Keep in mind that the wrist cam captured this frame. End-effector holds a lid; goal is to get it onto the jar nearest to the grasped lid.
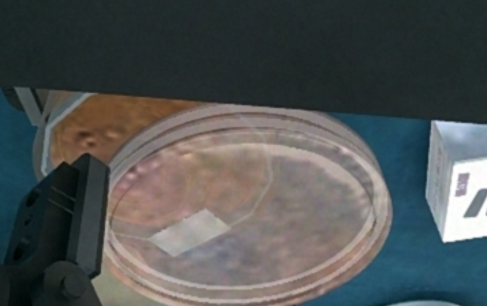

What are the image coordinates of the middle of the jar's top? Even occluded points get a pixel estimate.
(159, 175)
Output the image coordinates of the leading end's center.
(240, 211)
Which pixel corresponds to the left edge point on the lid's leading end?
(97, 210)
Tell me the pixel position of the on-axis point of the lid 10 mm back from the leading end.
(242, 237)
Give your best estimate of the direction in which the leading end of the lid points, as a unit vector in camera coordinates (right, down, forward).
[-0.05, -0.73, 0.68]
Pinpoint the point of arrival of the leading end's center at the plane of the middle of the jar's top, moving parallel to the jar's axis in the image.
(238, 163)
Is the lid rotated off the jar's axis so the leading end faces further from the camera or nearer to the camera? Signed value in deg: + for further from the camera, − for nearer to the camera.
0.7
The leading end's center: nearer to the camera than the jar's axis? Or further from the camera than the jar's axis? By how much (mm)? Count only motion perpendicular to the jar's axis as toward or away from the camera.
nearer, 7.0 mm
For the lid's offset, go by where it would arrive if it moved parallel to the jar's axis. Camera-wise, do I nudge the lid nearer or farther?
farther
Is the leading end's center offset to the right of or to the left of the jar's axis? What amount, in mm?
right, 26.7 mm
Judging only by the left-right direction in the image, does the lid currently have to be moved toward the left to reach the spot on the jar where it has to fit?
Yes
